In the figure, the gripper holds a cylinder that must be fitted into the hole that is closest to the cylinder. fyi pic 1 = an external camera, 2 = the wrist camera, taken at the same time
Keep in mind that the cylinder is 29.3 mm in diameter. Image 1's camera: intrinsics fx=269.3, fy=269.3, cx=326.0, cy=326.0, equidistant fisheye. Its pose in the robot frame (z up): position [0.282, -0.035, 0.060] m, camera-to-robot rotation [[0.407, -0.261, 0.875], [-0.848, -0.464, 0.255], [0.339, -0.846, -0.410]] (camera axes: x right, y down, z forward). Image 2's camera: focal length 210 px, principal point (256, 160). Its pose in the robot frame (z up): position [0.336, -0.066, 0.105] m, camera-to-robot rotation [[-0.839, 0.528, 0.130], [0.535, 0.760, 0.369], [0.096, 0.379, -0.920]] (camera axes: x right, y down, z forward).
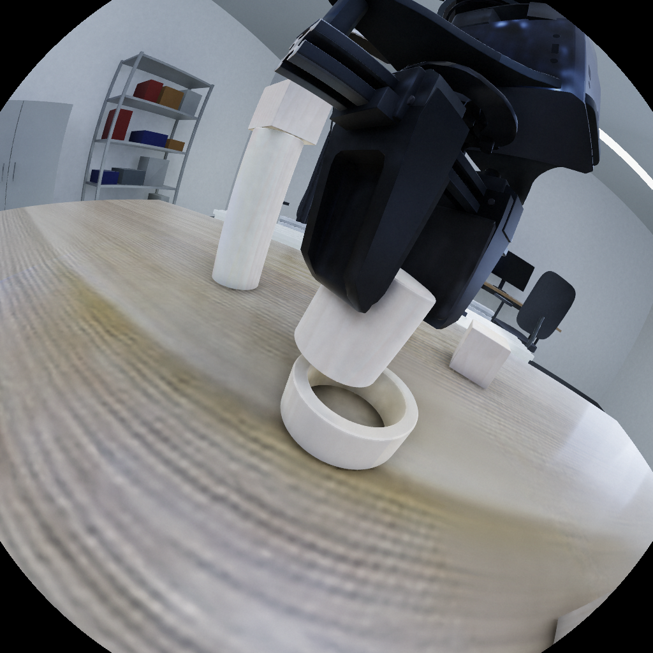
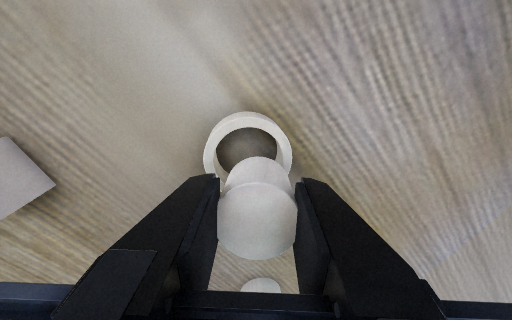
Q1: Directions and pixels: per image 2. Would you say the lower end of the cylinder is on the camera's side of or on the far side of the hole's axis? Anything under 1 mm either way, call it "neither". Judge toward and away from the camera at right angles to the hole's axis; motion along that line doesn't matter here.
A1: Far side
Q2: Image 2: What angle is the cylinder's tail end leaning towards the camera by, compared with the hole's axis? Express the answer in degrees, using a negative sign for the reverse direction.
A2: +7
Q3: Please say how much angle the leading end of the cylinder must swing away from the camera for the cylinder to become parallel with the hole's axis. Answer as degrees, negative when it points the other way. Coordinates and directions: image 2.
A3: -7
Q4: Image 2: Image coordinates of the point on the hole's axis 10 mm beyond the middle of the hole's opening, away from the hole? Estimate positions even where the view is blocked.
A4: (250, 171)
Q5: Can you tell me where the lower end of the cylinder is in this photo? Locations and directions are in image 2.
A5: (258, 186)
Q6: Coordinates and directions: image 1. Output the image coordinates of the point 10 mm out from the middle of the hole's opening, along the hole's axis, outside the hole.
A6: (373, 359)
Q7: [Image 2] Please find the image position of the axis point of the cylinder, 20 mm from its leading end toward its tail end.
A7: (257, 207)
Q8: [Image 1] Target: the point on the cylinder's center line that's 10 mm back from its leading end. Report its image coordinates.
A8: (353, 327)
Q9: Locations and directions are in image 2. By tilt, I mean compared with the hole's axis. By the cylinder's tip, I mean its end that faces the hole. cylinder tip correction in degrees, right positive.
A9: -6
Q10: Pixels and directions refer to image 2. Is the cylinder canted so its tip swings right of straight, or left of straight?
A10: Right
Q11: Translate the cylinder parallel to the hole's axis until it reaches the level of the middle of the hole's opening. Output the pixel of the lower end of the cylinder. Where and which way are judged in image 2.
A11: (257, 181)
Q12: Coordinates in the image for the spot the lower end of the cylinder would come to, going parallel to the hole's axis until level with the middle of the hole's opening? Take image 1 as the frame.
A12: (331, 364)
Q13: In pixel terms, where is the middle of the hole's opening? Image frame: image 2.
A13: (248, 161)
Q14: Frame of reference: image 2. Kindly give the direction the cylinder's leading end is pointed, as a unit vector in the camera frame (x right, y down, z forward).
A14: [0.03, -0.28, 0.96]
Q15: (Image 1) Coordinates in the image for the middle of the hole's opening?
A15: (359, 385)
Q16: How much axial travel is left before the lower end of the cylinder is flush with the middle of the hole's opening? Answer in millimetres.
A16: 5 mm
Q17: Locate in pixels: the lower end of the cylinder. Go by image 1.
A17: (336, 352)
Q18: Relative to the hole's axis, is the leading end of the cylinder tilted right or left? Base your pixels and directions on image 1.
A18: Left
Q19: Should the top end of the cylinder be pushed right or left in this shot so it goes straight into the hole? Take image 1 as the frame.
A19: Left.
